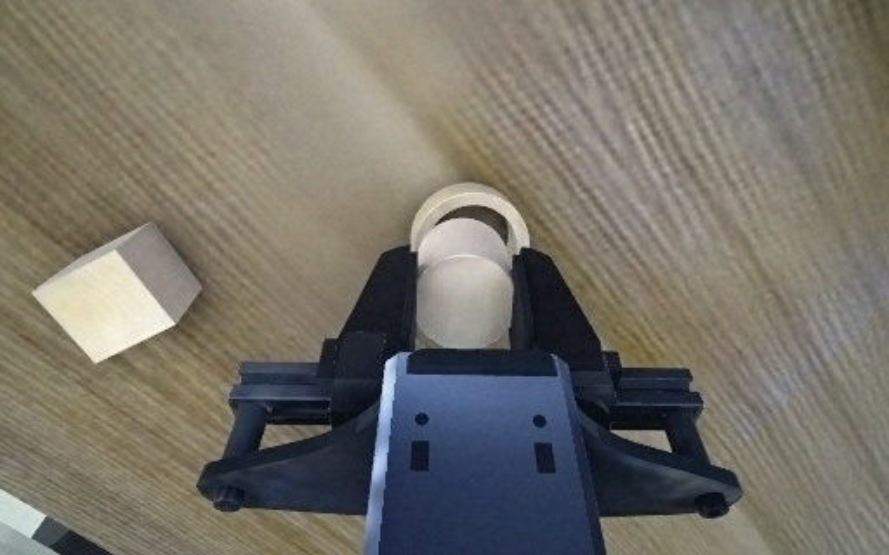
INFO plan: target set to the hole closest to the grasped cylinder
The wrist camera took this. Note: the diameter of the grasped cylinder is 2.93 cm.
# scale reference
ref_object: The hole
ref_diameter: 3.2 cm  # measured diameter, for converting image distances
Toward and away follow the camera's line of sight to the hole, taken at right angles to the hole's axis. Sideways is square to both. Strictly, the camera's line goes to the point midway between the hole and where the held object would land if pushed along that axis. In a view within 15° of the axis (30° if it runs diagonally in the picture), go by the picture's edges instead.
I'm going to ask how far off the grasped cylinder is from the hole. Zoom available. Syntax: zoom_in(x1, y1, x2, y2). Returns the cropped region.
zoom_in(340, 120, 580, 360)
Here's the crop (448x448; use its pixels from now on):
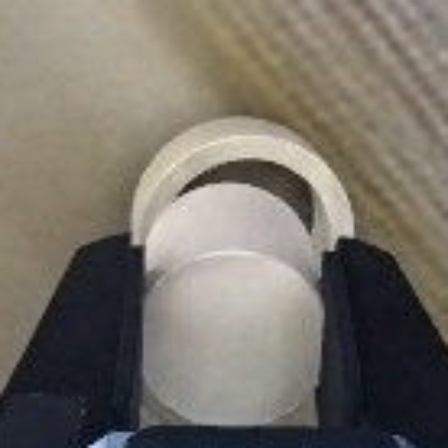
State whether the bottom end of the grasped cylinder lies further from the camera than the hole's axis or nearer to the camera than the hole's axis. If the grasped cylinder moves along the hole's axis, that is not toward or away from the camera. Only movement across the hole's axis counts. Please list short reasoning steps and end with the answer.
Leading end at [227, 262], hole at [246, 243]
Gap along the axis ≈ 16.5 mm
Pushed straight in, it lands at [215, 231]
Its miss has a component of 22.7 px nearer to the camera
Scale that way ≈ 4.91 px/mm
Offset = 22.7 / 4.91 = 4.6 mm
Answer: nearer
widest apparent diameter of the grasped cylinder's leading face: 170 px
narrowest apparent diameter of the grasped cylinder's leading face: 155 px
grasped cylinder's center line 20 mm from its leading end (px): [230, 312]
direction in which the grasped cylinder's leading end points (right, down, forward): [0.01, -0.41, 0.91]
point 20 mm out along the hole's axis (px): [264, 283]
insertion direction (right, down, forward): [-0.11, -0.39, 0.91]
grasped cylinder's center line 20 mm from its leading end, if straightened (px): [245, 310]
